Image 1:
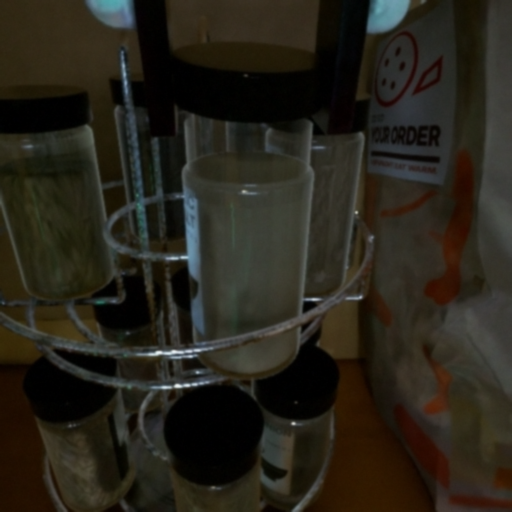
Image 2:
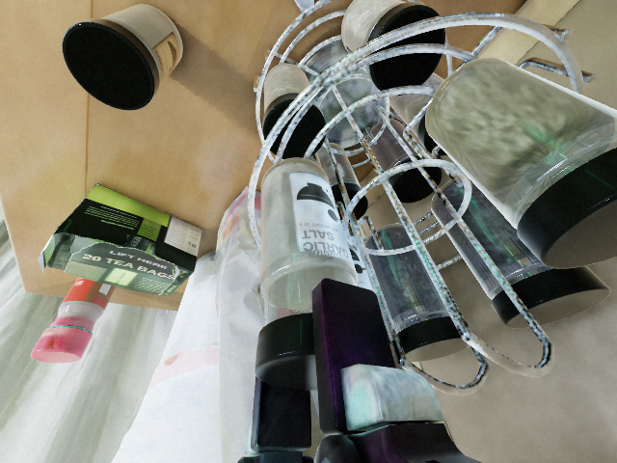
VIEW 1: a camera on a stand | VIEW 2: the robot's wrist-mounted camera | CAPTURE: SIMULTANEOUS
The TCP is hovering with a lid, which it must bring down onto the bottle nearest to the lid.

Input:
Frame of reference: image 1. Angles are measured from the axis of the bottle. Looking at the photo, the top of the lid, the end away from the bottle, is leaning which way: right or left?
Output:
right
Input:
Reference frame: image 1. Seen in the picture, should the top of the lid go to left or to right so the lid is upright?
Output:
left
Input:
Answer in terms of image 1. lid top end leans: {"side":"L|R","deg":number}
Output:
{"side":"R","deg":2}
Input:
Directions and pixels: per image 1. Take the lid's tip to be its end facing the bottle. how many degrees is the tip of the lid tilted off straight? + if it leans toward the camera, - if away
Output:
-7°
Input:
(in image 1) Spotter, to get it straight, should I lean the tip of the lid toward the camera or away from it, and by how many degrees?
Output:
Toward the camera, 7°
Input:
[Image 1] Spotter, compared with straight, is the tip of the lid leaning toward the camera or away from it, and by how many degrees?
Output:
Away from the camera, 7°
